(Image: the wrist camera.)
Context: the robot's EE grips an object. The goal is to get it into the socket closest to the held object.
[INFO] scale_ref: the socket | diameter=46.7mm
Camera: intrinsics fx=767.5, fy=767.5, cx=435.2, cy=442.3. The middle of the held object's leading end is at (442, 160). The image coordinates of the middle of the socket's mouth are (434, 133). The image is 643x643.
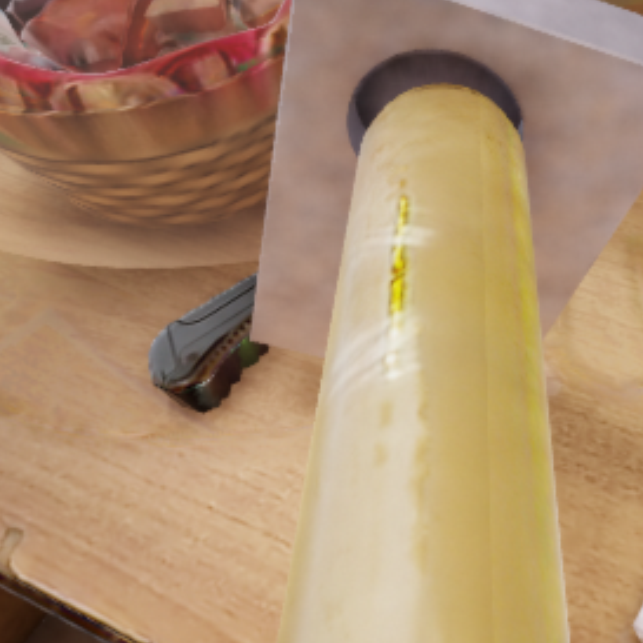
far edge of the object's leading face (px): (434, 225)
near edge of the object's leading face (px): (451, 84)
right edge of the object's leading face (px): (517, 169)
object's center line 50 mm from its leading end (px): (437, 280)
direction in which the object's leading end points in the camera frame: [0.03, -0.77, 0.64]
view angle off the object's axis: 30 degrees
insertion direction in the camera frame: [0.08, -0.85, 0.52]
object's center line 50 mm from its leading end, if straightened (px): (425, 304)
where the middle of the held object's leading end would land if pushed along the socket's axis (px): (444, 143)

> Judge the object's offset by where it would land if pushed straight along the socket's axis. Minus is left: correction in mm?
-2.8 mm

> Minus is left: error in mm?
2.8 mm

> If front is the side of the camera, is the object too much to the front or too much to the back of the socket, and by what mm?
Too much to the back, 2.8 mm.

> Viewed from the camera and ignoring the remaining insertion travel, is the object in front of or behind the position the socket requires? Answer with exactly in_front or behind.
behind

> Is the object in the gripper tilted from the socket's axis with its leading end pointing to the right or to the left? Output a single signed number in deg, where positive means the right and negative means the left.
-2

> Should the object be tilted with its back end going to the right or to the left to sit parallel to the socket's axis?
left

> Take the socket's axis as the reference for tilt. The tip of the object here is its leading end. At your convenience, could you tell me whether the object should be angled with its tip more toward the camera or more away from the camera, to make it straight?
Toward

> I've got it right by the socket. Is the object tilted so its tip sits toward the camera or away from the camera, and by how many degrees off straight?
Tip away from the camera, 9°
